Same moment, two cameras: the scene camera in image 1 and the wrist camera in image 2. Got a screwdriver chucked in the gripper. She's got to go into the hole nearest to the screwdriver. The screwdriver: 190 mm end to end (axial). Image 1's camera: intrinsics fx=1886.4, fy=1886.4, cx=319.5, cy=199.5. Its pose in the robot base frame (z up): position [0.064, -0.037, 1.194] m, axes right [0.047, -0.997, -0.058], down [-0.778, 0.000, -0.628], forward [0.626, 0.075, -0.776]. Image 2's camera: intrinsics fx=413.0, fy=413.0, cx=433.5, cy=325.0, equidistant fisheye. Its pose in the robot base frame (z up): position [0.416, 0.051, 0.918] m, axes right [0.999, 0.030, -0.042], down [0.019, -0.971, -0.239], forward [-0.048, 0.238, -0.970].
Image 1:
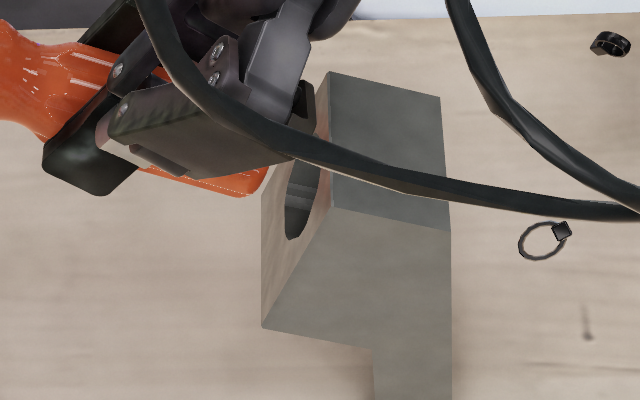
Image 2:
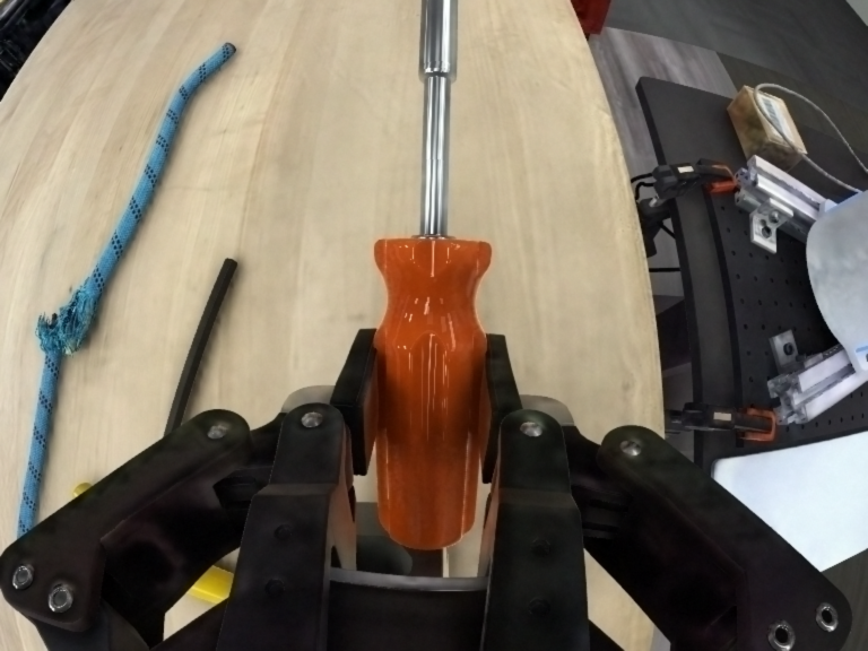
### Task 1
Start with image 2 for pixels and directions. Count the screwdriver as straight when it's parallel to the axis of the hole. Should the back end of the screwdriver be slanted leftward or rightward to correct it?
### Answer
It should be slanted leftward.
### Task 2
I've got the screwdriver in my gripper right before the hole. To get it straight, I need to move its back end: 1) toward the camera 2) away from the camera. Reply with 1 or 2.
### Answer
2
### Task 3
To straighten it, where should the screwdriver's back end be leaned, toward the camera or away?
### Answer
It should be leaned away from the camera.
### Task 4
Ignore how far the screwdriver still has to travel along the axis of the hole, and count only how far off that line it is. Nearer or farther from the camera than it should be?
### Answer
farther
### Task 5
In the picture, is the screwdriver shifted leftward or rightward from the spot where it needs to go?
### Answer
It's shifted rightward.
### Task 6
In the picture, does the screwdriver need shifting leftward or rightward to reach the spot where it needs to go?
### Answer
It needs shifting leftward.
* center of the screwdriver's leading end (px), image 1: (265, 152)
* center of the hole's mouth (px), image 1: (302, 186)
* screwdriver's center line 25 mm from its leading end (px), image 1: (182, 128)
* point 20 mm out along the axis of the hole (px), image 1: (232, 171)
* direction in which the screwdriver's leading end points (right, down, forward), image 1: [0.93, 0.27, 0.24]
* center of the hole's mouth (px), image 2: (361, 563)
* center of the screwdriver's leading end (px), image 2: (426, 526)
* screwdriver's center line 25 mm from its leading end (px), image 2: (428, 458)
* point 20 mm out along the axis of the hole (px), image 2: (352, 512)
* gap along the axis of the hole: 6.6 mm
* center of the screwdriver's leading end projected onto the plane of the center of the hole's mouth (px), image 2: (427, 541)
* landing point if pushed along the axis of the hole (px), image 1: (287, 157)
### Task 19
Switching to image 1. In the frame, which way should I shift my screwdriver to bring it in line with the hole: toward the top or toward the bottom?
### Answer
bottom
